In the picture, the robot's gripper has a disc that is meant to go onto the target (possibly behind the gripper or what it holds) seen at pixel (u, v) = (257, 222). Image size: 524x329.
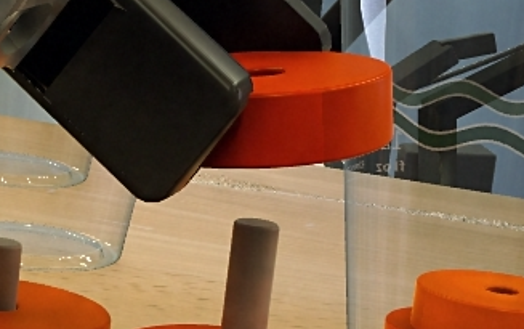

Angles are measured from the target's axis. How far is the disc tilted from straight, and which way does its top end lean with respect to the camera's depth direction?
2.4 degrees, top end toward the camera
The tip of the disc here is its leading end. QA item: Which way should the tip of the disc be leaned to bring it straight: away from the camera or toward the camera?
The tip should be leaned 2.4° toward the camera.
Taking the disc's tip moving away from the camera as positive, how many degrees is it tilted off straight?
2.4°
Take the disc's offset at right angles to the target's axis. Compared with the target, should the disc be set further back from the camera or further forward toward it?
Further back
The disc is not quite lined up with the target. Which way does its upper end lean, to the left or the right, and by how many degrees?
To the left, 8.9°
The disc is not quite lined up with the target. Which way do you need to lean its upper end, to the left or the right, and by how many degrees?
To the right, 8.9°
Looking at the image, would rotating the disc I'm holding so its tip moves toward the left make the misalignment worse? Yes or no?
No
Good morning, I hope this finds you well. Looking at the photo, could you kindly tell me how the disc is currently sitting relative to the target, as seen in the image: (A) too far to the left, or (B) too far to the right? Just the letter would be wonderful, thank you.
A
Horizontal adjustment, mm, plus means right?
0.7 mm
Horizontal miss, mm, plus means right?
-0.7 mm
